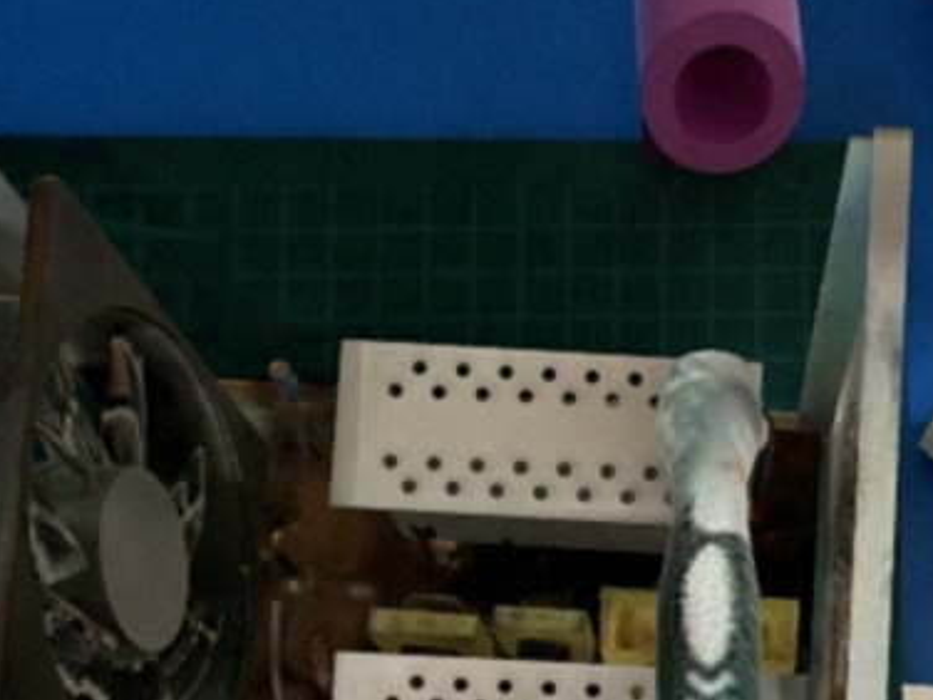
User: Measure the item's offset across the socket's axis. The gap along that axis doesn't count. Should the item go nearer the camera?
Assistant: No
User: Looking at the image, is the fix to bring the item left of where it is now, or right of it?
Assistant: The fix is to bring it right.
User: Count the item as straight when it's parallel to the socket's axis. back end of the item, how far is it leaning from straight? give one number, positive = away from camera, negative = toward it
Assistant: +3°
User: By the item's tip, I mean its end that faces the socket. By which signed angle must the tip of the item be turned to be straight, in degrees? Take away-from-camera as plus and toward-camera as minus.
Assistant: +3°
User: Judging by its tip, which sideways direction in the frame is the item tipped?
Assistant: Right
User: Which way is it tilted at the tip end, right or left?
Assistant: right
